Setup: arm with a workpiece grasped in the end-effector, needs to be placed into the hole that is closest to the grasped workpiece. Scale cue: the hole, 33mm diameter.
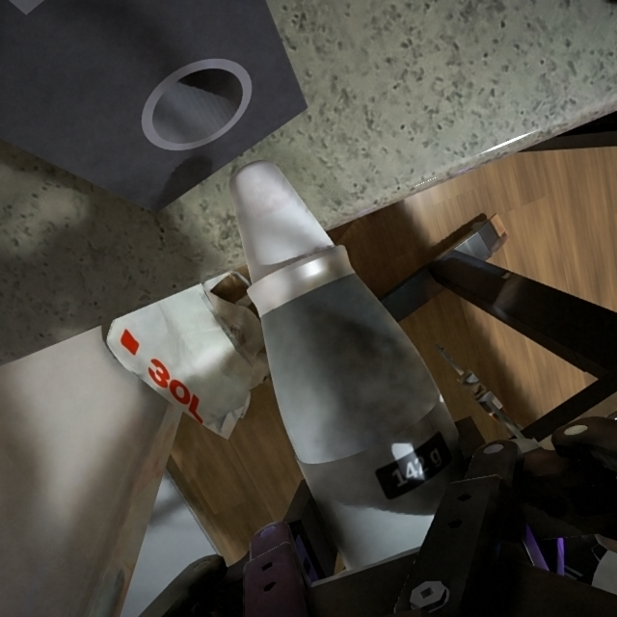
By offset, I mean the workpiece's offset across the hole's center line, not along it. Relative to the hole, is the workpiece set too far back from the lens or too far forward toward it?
Too far back from the lens, 6.9 mm.

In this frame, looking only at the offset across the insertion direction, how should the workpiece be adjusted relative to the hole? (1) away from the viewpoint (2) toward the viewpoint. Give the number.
2

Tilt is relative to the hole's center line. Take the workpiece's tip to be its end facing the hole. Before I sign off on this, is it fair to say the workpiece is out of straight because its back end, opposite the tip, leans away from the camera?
Yes

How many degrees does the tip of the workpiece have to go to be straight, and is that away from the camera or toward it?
7°, away from the camera

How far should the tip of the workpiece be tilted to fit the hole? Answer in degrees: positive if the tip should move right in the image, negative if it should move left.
-6°

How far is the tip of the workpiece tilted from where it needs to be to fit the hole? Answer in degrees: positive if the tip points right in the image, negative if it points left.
+6°

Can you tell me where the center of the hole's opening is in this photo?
(199, 109)

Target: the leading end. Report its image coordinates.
(249, 169)

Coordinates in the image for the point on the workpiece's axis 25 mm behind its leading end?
(280, 235)

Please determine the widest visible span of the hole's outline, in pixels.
98

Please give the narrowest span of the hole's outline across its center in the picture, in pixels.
64

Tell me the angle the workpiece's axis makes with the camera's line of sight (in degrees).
70

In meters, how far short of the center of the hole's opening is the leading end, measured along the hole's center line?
0.0244 m

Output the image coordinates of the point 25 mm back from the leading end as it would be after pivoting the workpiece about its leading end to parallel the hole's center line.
(285, 230)

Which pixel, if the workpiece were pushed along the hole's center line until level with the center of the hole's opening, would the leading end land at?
(216, 113)
